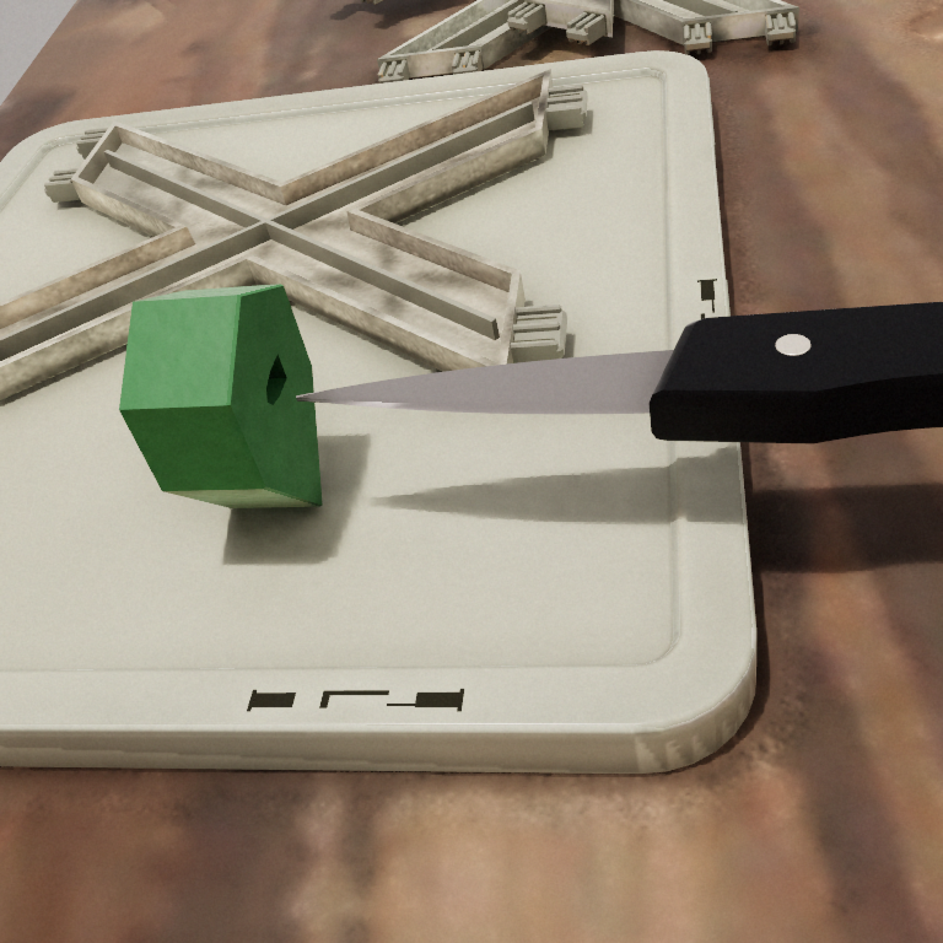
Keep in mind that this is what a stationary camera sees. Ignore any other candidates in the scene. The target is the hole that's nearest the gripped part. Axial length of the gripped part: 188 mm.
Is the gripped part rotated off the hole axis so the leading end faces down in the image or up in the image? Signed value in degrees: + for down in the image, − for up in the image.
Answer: 0
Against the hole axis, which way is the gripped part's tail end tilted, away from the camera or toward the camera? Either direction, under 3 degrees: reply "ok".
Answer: ok
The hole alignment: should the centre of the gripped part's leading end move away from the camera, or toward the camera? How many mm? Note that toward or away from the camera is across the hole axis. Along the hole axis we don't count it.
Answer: 0 mm
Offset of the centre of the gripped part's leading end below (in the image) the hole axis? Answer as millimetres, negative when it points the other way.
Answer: 3
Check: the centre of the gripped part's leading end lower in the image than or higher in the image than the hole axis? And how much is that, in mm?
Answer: lower, 3 mm
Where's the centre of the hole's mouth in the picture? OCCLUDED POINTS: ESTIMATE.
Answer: [275, 383]
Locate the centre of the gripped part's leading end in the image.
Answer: [296, 398]
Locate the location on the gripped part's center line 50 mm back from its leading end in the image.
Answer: [559, 388]
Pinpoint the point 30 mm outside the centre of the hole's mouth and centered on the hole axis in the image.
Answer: [428, 376]
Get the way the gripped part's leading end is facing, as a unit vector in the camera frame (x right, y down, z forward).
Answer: [-0.97, 0.02, 0.23]
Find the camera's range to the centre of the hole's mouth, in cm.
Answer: 21.0 cm
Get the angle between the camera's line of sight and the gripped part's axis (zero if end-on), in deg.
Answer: 68 degrees
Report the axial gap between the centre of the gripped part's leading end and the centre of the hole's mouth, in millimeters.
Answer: 4 mm
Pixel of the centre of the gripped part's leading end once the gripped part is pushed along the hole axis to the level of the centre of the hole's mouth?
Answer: [276, 399]
